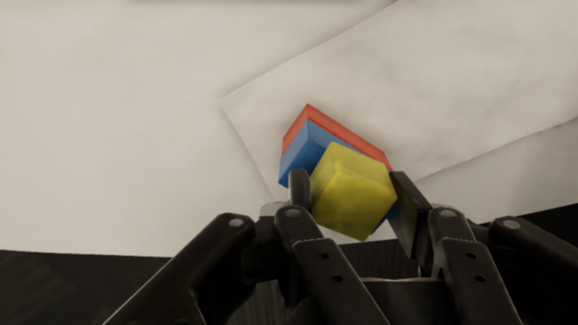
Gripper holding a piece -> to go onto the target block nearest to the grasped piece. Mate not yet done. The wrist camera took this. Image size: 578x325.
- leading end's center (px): [344, 174]
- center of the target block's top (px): [342, 190]
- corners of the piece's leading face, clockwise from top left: [331, 139], [385, 163], [355, 205], [304, 184]
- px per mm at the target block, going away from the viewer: 1.7
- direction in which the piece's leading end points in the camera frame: [0.01, -0.50, 0.86]
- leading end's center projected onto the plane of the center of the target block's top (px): [343, 171]
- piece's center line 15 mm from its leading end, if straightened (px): [347, 190]

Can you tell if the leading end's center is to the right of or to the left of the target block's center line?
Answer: right

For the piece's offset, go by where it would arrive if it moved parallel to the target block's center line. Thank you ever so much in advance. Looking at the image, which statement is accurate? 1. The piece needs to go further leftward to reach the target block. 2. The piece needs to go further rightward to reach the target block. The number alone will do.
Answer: 1

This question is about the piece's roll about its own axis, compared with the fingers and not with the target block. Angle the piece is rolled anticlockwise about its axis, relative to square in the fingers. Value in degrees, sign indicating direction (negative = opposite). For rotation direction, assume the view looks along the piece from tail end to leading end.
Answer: -24

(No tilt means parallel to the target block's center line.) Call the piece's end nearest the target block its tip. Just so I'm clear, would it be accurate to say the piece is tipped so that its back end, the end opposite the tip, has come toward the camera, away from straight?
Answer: No

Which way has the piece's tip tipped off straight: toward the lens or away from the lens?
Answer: Toward the lens, by 4°.

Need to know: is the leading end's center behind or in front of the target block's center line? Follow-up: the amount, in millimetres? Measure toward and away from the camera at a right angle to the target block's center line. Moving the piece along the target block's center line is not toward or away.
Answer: in front, 10.3 mm

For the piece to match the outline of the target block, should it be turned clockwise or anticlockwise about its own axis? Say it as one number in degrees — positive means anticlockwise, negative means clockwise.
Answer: -7

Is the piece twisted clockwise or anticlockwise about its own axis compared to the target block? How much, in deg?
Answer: anticlockwise, 7 degrees
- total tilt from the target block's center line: 4 degrees
